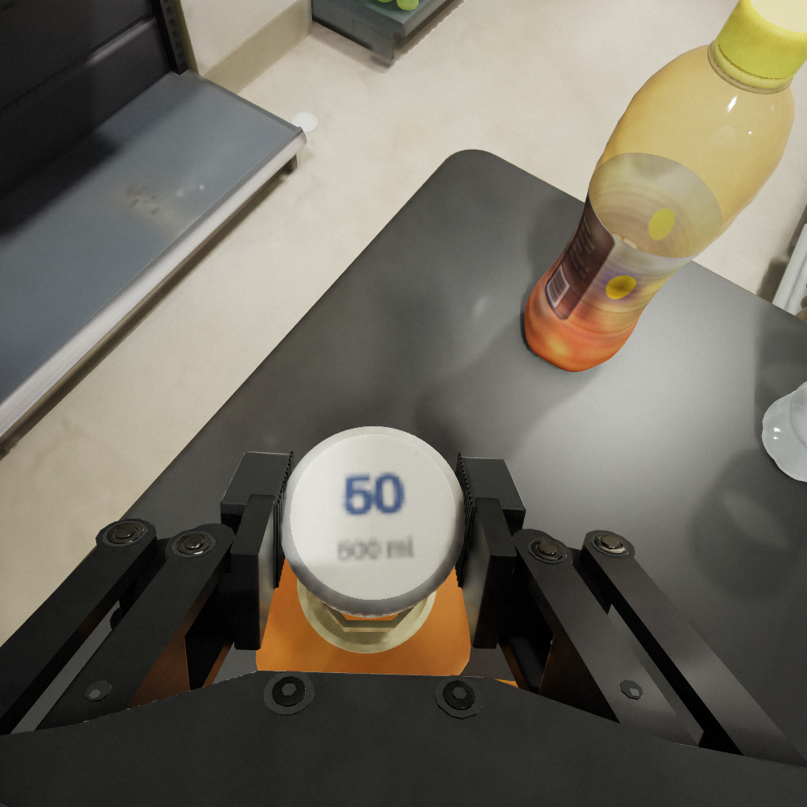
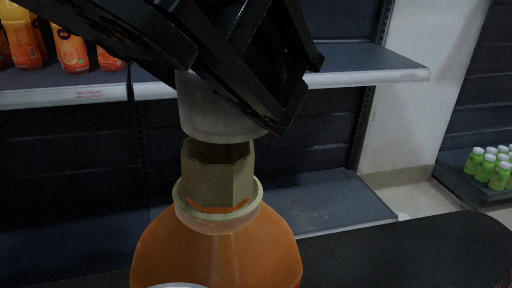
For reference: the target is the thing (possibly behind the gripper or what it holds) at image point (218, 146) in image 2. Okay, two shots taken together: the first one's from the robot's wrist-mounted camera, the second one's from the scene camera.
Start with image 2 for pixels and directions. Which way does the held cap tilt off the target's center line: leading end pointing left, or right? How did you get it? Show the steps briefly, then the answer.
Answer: Leading end at x=228, y=120
10 mm back along its center line: x=227, y=93
If it were straight, that would be at x=228, y=92
The difference has a component of 1.7 px left
At about 3.04 px/mm, that's 1.7 / 3.04 = 0.6 mm
Its rear end leans asin(0.6 / 10) = 3° that way, so its leading end points right
Final answer: Right
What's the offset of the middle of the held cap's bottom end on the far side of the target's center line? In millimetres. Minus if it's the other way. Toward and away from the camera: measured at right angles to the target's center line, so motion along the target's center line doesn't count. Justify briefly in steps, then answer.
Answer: Leading end at x=228, y=120, target at x=218, y=146
Gap along the axis ≈ 8.4 mm
Pushed straight on, it lands at x=228, y=141
Its miss has a component of 5.4 px farther from the camera
Scale that way ≈ 1.43 px/mm
Offset = 5.4 / 1.43 = 3.8 mm
Final answer: 3.8
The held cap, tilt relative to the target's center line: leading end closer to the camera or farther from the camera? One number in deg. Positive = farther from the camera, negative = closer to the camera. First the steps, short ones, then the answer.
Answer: Leading end at x=228, y=120
10 mm back along its center line: x=227, y=93
If it were straight, that would be at x=228, y=92
The difference has a component of 0.2 px closer to the camera
At about 1.14 px/mm, that's 0.2 / 1.14 = 0.2 mm
Its rear end leans asin(0.2 / 10) = 1° that way, so its leading end points farther from the camera
Final answer: 1
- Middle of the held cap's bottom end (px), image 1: x=371, y=532
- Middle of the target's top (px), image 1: x=371, y=564
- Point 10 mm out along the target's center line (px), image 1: x=373, y=556
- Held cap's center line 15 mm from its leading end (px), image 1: x=373, y=518
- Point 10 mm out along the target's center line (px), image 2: x=218, y=120
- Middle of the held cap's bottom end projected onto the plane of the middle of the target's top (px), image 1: x=370, y=540
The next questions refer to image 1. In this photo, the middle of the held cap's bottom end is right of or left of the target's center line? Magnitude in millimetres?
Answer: 0.3 mm left
